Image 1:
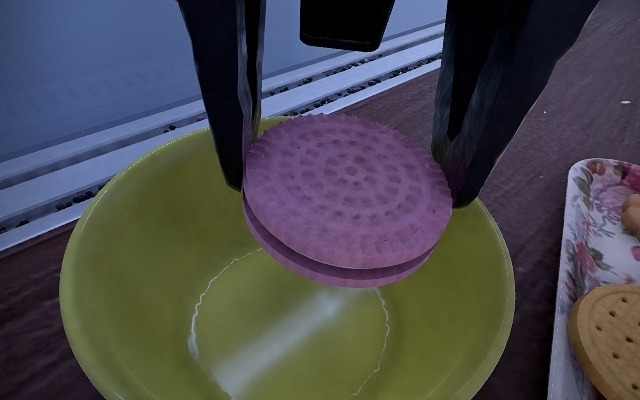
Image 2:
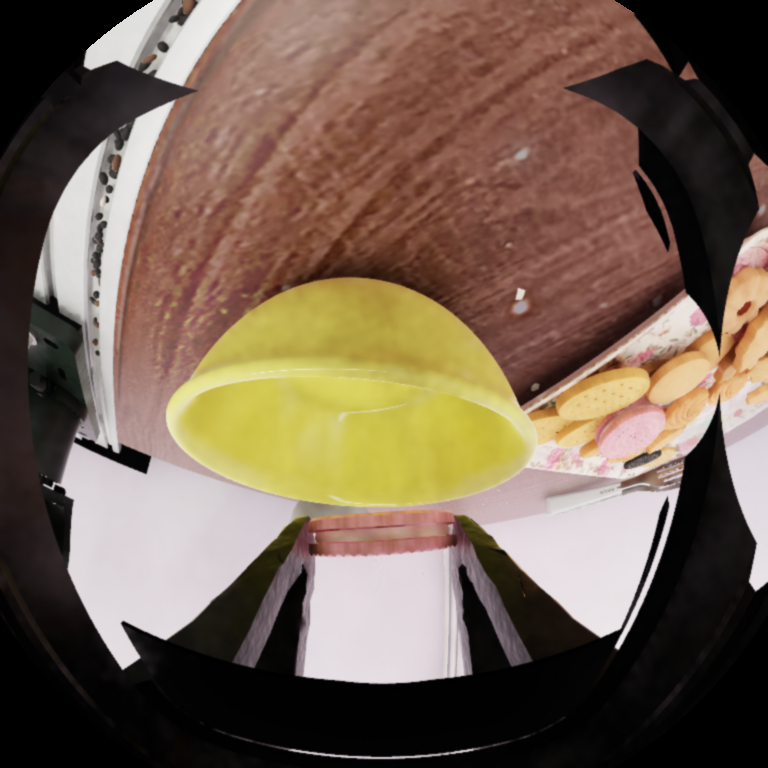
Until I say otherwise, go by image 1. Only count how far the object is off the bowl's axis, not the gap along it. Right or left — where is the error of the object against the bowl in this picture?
Right
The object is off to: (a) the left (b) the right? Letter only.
b
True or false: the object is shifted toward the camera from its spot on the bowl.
True
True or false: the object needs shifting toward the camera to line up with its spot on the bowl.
False
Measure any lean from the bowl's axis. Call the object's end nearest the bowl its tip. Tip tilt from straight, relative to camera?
3° away from the camera.
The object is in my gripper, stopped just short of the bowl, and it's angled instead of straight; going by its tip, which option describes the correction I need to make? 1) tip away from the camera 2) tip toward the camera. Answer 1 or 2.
2
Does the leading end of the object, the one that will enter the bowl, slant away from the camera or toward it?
away
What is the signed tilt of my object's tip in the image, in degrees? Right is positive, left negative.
-5°
